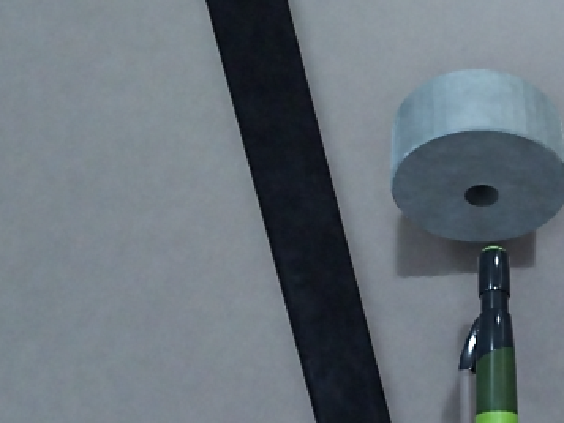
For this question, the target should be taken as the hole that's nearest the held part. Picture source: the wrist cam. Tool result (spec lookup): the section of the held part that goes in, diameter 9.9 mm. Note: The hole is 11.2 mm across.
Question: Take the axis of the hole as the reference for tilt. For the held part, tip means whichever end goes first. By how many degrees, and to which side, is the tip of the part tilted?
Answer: 2° to the right
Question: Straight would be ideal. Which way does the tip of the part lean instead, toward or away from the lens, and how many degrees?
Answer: Away from the lens, 4°
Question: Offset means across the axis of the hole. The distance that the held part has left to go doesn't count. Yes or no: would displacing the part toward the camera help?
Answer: Yes
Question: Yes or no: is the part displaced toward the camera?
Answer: No
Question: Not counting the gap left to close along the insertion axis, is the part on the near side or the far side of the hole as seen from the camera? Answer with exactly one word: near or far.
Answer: far
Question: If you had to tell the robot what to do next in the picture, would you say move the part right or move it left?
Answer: I'd say move it left.
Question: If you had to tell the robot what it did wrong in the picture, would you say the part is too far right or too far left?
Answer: I'd say it's too far right.
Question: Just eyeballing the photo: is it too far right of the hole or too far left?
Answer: It's too far right.
